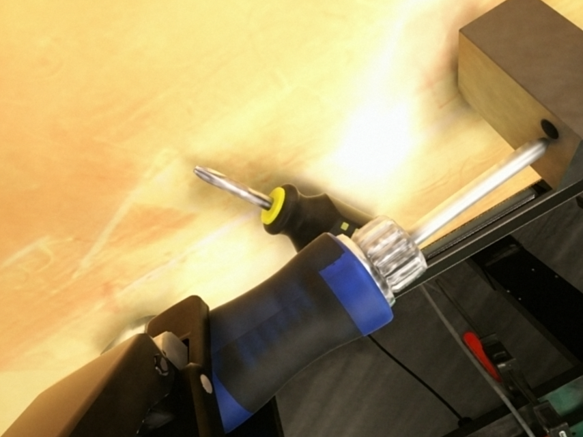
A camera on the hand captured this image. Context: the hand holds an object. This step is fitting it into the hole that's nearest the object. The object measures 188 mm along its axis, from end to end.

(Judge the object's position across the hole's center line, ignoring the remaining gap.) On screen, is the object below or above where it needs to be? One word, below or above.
below

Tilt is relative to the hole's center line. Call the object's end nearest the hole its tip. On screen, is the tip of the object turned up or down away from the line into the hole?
up

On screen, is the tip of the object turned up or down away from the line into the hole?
up

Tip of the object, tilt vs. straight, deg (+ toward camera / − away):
-7°

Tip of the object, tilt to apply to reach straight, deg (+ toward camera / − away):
7°

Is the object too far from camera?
Yes

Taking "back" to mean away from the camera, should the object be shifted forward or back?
forward

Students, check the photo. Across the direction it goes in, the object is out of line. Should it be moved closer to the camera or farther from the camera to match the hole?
Closer
